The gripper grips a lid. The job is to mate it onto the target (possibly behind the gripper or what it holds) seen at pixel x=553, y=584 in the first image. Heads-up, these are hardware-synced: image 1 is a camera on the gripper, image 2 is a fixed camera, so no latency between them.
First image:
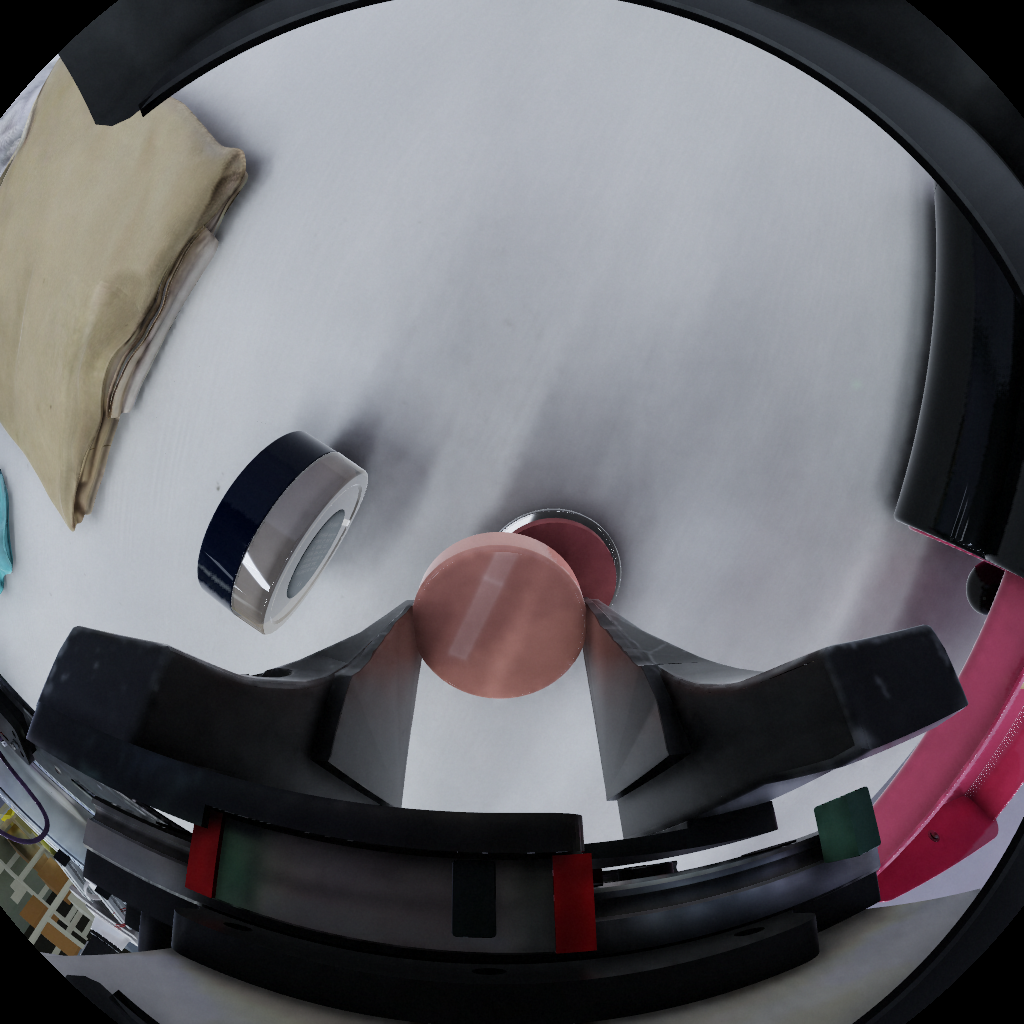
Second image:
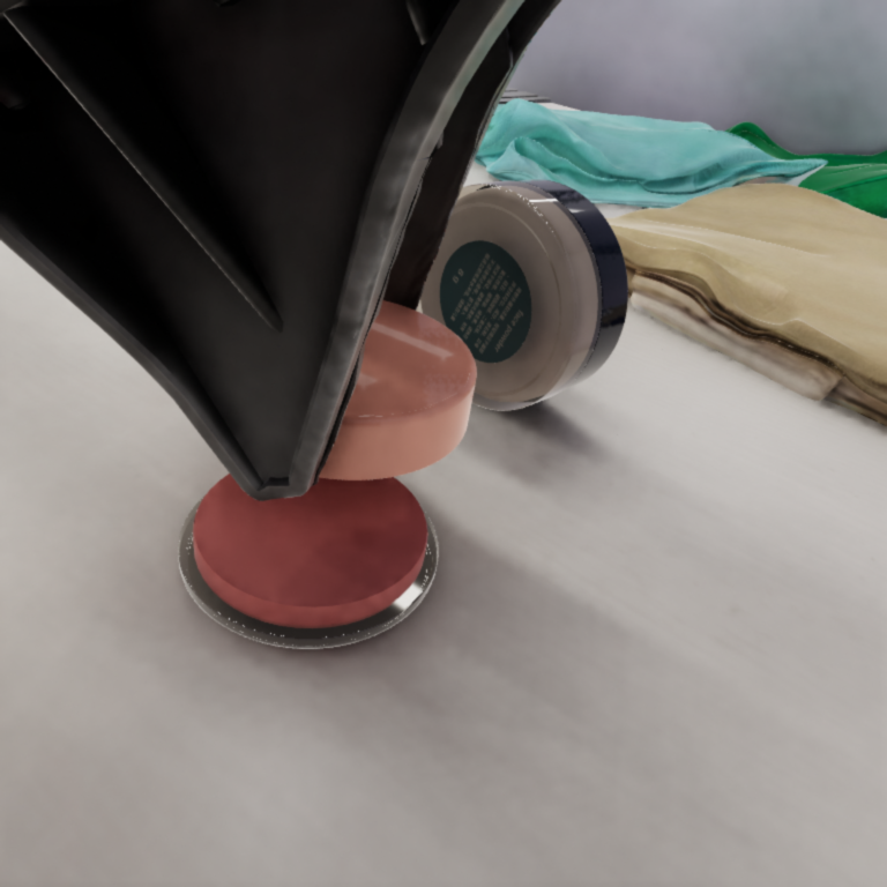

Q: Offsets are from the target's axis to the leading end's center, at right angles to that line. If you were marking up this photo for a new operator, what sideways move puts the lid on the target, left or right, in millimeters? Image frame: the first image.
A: Right, 20 mm
